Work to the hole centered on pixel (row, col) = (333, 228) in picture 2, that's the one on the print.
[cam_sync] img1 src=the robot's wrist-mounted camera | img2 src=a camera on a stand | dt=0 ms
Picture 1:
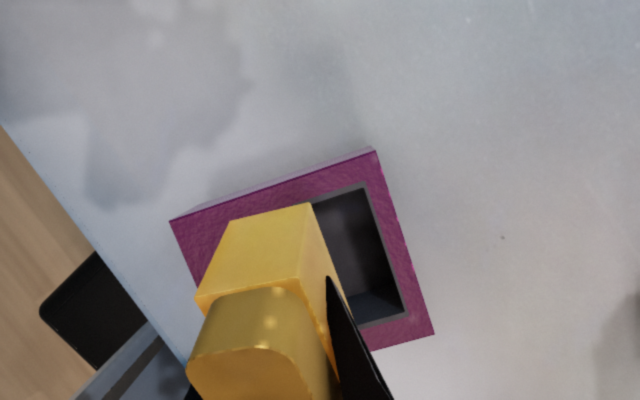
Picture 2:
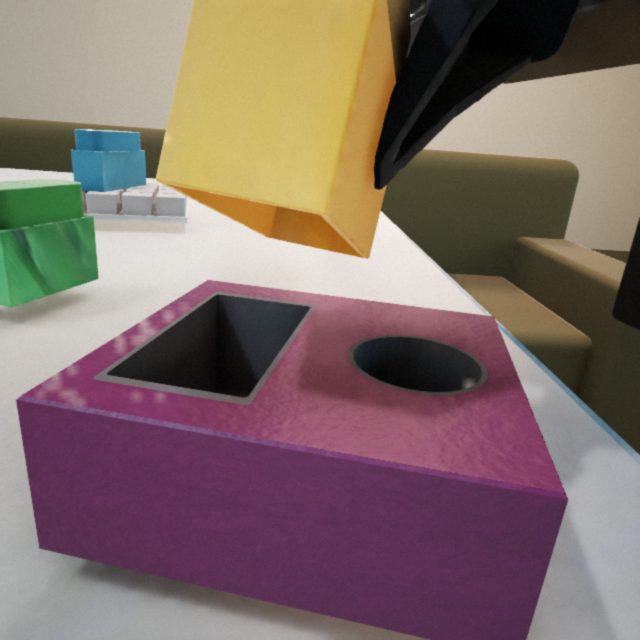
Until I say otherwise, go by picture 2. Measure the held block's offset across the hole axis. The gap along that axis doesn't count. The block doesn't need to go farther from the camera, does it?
Yes, it does.

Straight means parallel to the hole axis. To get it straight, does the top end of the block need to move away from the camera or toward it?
Toward

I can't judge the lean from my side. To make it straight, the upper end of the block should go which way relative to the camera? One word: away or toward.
toward

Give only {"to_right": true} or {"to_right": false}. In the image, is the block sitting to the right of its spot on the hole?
{"to_right": true}

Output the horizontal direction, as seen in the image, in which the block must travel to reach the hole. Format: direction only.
left

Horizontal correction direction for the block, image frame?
left

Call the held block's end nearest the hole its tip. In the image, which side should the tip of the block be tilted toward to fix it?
Right

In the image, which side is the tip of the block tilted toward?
Left
